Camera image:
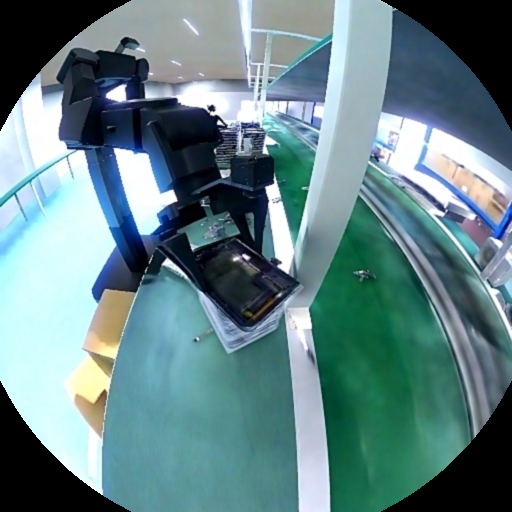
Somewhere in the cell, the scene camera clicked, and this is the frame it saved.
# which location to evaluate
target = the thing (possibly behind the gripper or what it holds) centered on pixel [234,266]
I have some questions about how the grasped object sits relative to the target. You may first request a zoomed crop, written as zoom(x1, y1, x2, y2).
zoom(80, 150, 320, 390)
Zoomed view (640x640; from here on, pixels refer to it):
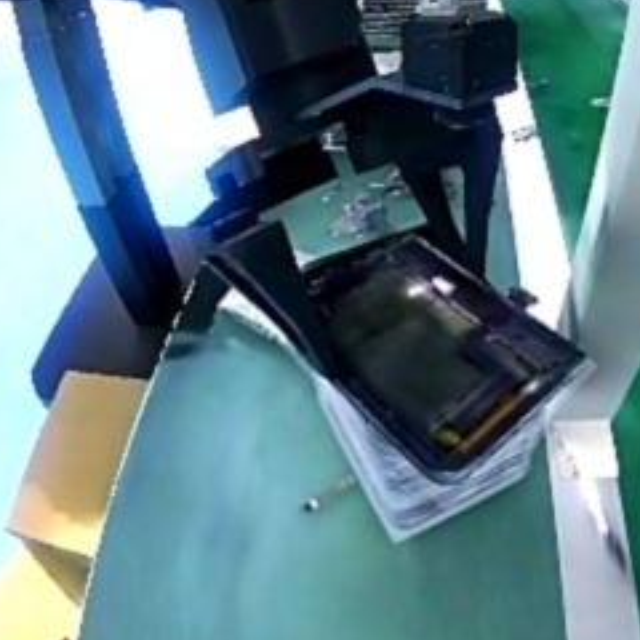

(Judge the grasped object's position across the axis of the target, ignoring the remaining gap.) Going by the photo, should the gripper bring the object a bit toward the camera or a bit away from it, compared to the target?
A bit away from the camera, 24.7 mm.

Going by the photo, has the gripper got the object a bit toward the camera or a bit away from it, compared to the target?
A bit toward the camera, 24.7 mm.

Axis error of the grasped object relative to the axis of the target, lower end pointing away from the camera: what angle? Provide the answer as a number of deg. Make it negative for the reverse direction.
-1

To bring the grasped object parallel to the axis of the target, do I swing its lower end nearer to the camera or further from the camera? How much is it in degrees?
Further, 1°

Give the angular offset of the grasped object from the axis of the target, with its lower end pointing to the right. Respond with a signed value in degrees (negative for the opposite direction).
0

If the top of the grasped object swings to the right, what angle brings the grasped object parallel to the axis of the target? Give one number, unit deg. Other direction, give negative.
0

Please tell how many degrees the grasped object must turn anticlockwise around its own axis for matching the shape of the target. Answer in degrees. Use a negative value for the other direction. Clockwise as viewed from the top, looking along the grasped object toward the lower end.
-15

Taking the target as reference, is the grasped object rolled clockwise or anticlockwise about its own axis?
Anticlockwise

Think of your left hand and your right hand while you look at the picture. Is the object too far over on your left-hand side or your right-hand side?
It's too far over on the right-hand side.

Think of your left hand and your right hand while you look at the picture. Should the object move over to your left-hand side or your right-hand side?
It should move over to the left-hand side.
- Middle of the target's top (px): (412, 311)
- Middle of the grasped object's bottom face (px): (424, 345)
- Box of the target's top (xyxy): [291, 219, 557, 445]
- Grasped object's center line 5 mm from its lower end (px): (424, 338)
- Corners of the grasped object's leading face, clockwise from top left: (260, 321), (411, 234), (599, 365), (447, 512)
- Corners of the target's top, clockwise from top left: (291, 266), (435, 219), (557, 361), (381, 445)
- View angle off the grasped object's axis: 39°
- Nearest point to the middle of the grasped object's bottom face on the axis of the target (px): (412, 306)
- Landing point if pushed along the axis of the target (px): (424, 350)
